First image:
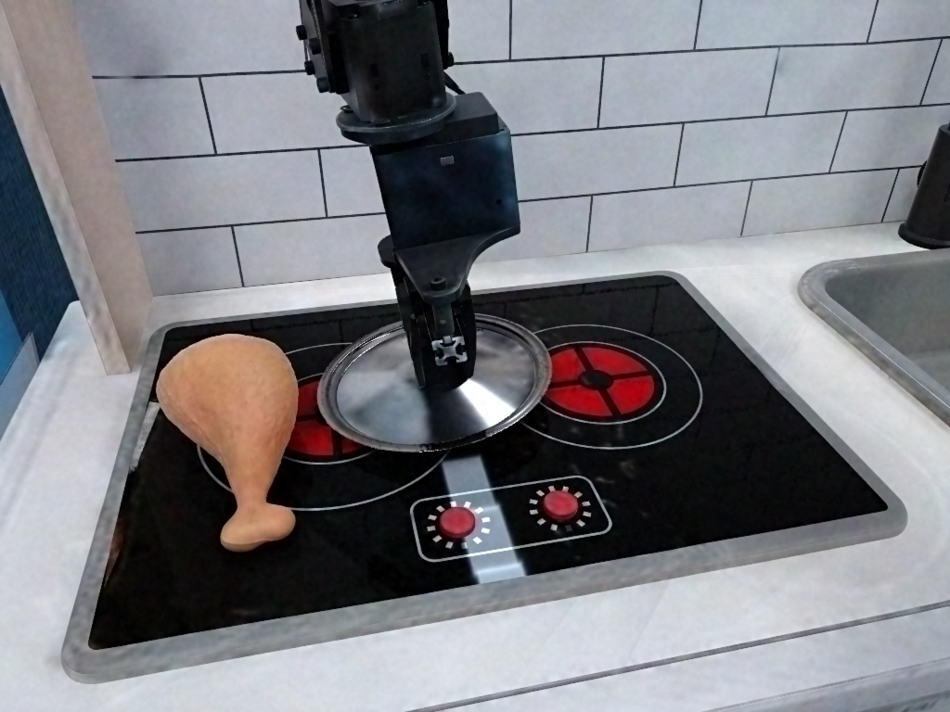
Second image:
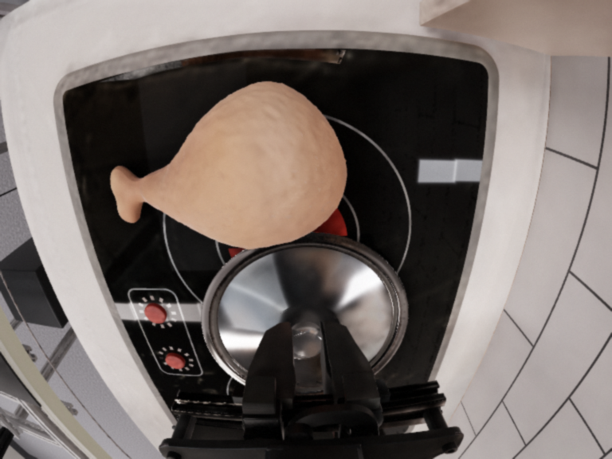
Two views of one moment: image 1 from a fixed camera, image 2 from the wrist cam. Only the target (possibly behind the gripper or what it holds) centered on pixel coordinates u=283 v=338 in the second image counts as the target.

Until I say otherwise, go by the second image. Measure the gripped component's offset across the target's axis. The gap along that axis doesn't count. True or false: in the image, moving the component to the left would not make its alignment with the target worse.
True

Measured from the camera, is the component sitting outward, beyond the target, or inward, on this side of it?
Inward

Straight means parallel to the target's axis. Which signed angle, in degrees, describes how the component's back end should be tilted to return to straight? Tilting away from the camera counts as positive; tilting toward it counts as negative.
+6°

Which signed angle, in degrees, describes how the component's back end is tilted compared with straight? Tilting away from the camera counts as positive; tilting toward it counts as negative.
-6°
